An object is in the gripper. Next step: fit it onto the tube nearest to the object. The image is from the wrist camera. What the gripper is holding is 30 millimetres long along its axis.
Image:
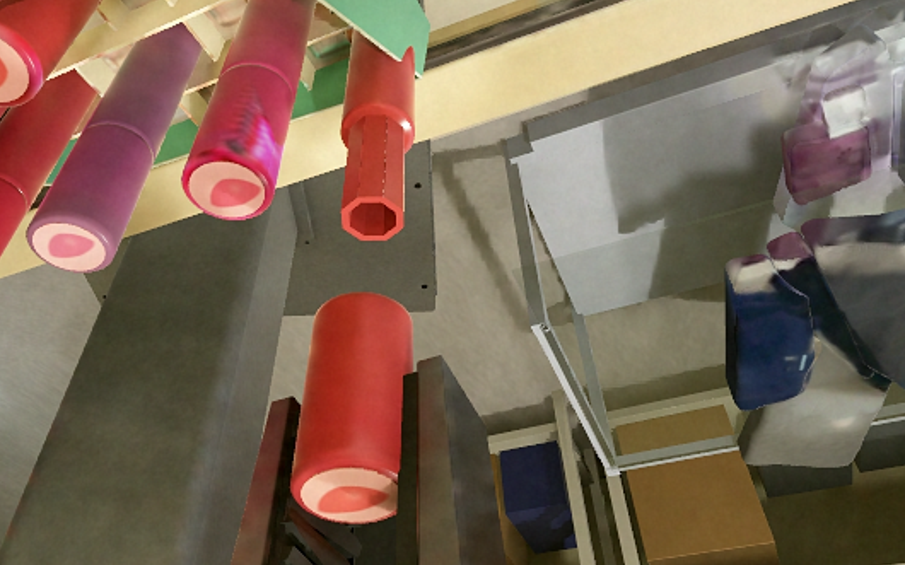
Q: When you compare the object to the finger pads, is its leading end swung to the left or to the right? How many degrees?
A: 0°
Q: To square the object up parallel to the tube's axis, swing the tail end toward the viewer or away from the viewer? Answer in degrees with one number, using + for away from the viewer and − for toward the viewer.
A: 4
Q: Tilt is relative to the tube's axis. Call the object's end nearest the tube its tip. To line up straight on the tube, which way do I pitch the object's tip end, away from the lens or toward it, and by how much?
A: Toward the lens, 4°
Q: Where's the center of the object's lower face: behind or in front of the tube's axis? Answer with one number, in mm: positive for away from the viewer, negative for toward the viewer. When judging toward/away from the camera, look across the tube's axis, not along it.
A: 0.5
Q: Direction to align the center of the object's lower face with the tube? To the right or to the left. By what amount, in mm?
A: Right, 0.5 mm
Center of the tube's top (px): (372, 219)
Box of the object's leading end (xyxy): [313, 290, 412, 356]
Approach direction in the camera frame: [0.01, -0.66, 0.75]
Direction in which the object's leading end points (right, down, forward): [0.01, -0.60, 0.80]
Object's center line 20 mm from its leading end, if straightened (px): (356, 434)
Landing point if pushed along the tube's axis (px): (370, 221)
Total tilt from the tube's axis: 4°
